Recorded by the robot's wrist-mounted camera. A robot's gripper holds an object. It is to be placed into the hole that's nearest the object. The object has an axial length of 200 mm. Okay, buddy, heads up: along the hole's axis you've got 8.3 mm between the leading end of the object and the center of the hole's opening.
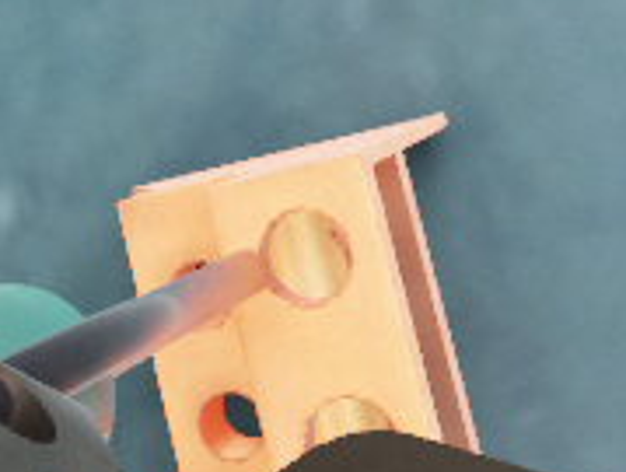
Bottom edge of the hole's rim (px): (304, 306)
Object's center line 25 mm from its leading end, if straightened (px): (219, 292)

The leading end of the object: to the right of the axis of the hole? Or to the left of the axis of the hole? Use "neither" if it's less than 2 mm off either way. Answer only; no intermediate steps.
Left

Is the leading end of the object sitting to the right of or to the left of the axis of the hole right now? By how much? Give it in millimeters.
3.9 mm left
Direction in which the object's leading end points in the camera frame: [0.26, 0.11, 0.96]
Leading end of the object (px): (262, 264)

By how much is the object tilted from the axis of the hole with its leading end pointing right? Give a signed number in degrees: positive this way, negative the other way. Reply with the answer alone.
+1.1

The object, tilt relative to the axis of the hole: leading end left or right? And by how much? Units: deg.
1.1° right
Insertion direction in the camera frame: [0.24, 0.09, 0.97]
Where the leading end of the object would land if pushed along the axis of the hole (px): (275, 256)
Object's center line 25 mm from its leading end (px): (215, 288)
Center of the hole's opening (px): (304, 258)
